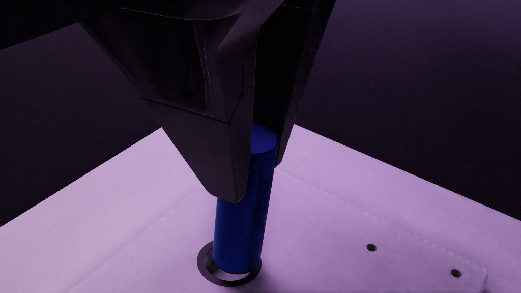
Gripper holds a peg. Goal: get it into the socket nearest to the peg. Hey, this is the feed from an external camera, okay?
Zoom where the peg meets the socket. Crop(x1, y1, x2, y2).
crop(170, 153, 310, 293)
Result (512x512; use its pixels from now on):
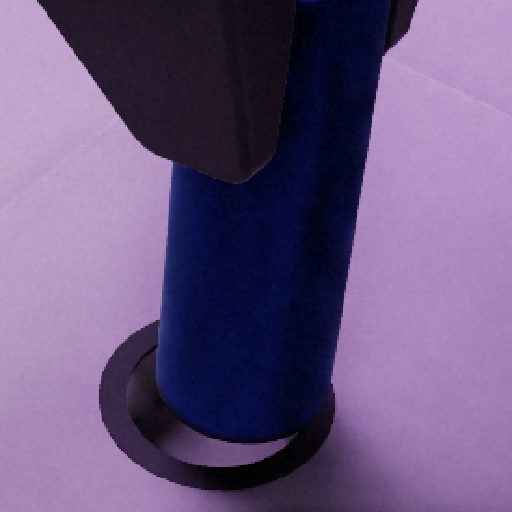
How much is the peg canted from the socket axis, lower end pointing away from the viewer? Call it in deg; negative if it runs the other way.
0
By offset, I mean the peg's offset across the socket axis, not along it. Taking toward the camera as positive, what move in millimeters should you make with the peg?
-1.7 mm
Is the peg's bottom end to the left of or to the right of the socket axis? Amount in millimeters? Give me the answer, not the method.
2.2 mm right
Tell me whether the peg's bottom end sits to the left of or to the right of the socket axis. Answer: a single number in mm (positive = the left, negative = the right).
-2.2
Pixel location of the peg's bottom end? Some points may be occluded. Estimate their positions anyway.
(243, 379)
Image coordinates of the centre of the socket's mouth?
(217, 395)
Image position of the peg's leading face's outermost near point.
(236, 447)
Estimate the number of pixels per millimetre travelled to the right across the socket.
10.6
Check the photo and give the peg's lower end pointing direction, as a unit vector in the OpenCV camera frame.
[-0.11, 0.81, 0.58]
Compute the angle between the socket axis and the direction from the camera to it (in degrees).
42
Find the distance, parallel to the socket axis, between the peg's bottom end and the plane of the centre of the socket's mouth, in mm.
4.3 mm
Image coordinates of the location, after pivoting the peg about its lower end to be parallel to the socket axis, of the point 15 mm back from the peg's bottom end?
(255, 261)
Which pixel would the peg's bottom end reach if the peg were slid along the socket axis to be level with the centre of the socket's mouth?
(239, 411)
